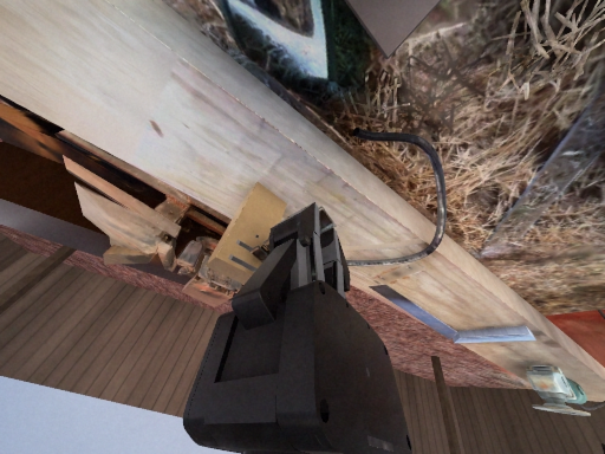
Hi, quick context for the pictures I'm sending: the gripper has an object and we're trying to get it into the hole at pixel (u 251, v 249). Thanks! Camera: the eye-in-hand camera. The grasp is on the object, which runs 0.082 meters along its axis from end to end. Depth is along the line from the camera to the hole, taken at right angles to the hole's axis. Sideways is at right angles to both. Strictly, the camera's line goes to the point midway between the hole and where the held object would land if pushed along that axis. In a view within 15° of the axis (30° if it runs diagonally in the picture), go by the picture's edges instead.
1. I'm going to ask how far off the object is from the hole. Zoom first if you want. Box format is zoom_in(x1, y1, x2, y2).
zoom_in(200, 200, 340, 340)
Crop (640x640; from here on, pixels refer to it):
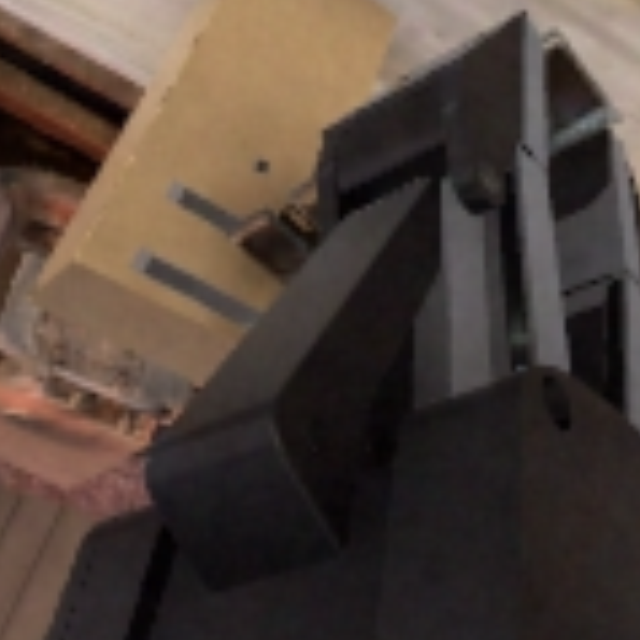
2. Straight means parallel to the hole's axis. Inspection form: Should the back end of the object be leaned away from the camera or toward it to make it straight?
The back end should be leaned 23° toward the camera.
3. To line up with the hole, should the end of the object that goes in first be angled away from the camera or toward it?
away
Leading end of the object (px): (268, 269)
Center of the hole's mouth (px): (236, 227)
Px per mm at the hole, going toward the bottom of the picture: 4.5
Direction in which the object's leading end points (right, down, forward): [-0.82, 0.49, 0.29]
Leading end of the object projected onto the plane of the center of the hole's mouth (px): (260, 274)
